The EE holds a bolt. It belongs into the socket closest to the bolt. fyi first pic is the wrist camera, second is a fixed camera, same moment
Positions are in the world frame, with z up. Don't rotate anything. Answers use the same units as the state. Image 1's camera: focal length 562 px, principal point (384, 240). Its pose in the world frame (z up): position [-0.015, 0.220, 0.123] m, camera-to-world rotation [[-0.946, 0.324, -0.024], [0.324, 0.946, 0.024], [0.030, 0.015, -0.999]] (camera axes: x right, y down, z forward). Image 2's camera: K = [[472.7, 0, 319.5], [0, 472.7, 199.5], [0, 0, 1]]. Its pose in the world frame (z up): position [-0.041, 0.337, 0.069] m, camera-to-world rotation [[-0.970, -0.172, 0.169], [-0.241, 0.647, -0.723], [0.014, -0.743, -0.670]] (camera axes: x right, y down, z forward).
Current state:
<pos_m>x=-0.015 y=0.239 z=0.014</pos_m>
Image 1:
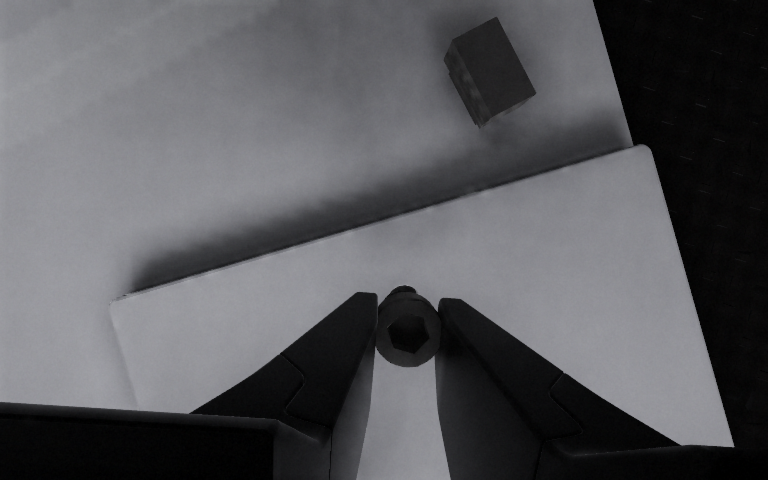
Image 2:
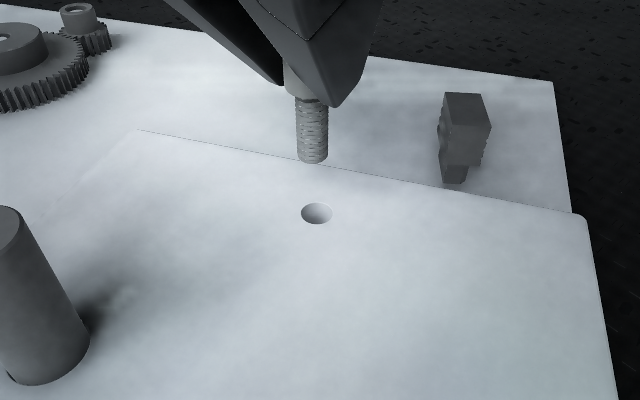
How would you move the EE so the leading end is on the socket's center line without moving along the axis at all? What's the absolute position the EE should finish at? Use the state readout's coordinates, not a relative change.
x=-0.017 y=0.241 z=0.014
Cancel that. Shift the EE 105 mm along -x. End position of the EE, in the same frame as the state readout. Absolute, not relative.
x=-0.120 y=0.239 z=0.014
